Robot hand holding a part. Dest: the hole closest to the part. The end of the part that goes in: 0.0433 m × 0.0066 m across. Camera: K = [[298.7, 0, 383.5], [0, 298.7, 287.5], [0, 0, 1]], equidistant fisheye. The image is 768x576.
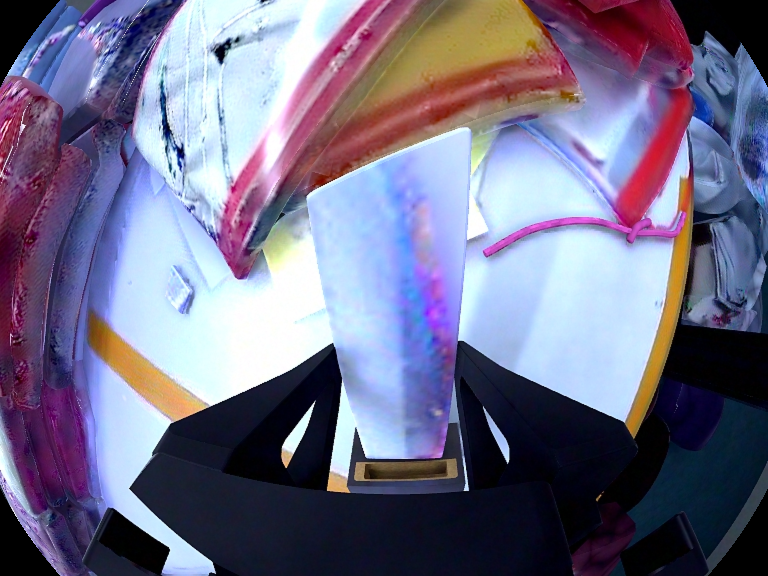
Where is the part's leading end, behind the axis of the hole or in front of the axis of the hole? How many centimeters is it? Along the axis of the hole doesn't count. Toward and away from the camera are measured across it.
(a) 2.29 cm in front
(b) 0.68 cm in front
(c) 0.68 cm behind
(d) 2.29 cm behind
c

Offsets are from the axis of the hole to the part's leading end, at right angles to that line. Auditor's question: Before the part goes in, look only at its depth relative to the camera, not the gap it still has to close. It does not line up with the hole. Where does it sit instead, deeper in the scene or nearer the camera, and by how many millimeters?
Deeper in the scene, 6.8 mm

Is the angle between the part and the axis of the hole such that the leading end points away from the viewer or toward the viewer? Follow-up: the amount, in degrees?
0 degrees

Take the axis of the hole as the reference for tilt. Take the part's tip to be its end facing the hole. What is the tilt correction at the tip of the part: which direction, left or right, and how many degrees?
Right, 4°

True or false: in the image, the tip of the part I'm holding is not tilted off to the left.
False

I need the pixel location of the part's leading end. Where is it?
(403, 454)

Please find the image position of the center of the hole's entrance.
(405, 471)

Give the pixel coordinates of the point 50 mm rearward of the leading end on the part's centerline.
(404, 399)

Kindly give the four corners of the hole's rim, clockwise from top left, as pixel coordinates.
(365, 464), (446, 461), (447, 476), (363, 479)

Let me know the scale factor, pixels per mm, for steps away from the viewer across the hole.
1.5

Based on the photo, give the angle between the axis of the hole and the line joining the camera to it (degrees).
26 degrees

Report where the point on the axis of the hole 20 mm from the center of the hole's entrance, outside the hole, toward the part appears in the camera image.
(402, 455)

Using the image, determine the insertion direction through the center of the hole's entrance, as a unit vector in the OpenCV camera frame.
[0.12, 0.87, 0.48]

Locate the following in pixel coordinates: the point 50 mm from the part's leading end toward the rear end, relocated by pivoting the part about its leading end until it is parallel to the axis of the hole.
(395, 400)

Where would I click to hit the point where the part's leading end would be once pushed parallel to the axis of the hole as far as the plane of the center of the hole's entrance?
(404, 461)
